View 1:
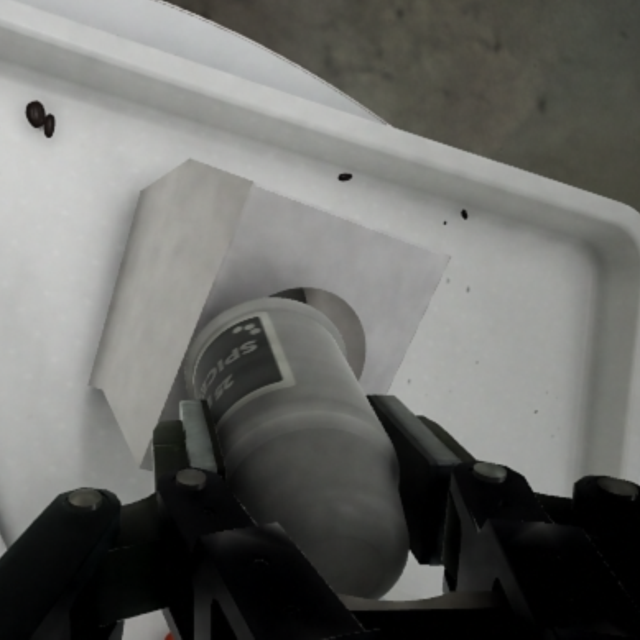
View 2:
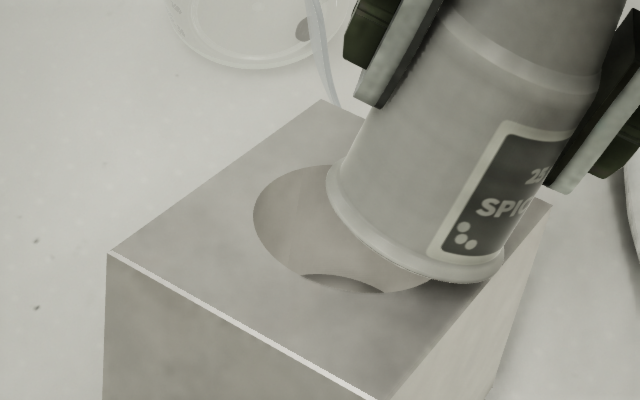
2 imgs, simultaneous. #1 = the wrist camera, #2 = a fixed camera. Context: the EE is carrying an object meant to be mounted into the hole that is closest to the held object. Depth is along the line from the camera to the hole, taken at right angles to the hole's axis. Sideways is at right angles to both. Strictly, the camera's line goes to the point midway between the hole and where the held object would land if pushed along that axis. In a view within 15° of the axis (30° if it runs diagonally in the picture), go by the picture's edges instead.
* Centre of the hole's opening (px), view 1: (293, 365)
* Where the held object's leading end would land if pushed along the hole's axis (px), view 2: (405, 247)
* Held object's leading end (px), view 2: (412, 222)
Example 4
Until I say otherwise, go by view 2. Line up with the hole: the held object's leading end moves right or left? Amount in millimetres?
Left, 13.0 mm
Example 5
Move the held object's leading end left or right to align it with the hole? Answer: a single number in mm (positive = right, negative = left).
-13.0
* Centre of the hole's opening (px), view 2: (354, 224)
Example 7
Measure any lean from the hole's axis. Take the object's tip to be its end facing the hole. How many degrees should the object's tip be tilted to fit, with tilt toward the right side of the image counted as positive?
14.1°
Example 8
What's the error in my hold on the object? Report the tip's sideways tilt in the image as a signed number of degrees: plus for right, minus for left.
-14.1°
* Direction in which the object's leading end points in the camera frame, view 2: [-0.39, 0.77, 0.50]
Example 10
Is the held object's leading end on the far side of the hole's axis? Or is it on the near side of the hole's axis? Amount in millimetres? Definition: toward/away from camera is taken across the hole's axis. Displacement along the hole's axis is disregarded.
Near side, 4.5 mm
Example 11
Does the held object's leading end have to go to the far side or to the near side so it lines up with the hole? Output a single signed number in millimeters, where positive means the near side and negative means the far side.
-4.5
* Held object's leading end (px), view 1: (264, 367)
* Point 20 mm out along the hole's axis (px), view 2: (368, 155)
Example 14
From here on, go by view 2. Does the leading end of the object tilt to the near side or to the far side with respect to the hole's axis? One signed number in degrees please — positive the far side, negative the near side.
-6.2
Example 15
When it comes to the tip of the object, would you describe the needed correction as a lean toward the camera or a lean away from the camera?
Away
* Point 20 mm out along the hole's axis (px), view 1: (327, 394)
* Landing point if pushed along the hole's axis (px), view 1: (253, 356)
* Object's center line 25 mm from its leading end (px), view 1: (282, 419)
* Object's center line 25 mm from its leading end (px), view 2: (461, 135)
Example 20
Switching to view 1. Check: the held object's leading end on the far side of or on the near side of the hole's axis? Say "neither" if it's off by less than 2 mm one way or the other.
Near side
